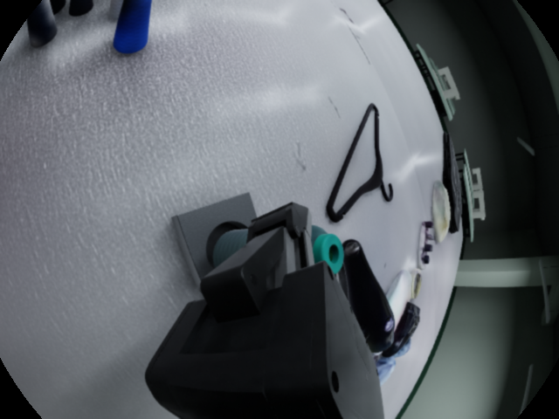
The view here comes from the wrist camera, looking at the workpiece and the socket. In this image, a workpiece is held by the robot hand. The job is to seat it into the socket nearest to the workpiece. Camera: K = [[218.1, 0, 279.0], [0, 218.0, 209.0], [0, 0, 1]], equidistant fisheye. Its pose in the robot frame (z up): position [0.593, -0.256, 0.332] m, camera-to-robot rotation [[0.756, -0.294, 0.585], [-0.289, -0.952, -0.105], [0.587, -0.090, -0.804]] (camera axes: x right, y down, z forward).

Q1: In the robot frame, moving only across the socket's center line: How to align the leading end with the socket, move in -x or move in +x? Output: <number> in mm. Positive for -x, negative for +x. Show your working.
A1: Move down in the image ≈ -7.7 mm, along [-0.55, -0.83, 0.00]
Move away from the camera ≈ -1.3 mm, along [0.83, -0.55, 0.00]
x: -7.7 × -0.55 + -1.3 × 0.83 = 3.2 mm
=> -3.2
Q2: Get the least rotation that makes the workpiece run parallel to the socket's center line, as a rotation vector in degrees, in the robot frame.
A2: [2, -10, 0]
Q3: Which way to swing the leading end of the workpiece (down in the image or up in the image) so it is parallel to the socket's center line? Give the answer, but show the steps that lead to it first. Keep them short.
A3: Leading end at x=236, y=257
50 mm back along its center line: x=269, y=257
If it were straight, that would be at x=262, y=263
The difference has a component of 7.6 px up in the image
At about 1.22 px/mm, that's 7.6 / 1.22 = 6.2 mm
Its rear end leans asin(6.2 / 50) = 7° that way, so its leading end points down in the image
=> up
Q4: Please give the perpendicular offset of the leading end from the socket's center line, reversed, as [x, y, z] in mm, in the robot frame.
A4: [3.1, 7.2, 0.0]
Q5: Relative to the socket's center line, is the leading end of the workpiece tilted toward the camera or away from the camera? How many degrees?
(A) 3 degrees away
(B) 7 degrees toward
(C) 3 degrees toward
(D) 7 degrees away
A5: B
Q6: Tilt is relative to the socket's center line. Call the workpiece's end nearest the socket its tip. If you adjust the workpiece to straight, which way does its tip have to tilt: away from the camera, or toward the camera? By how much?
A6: Away from the camera, 7 degrees
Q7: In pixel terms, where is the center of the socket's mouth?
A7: x=232, y=249
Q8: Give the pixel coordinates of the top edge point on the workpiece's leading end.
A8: x=239, y=231
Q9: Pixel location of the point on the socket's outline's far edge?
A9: x=256, y=254
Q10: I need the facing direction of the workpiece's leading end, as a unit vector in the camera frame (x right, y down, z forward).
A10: [-0.69, 0.18, 0.70]
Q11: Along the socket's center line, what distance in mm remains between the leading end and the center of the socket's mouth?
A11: Can't tell exactly from this far: about 0 to 18 mm. A closer look would settle it.
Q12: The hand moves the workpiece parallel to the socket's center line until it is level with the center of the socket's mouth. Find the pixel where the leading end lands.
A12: x=232, y=256
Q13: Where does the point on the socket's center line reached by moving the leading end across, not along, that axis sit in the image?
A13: x=236, y=249
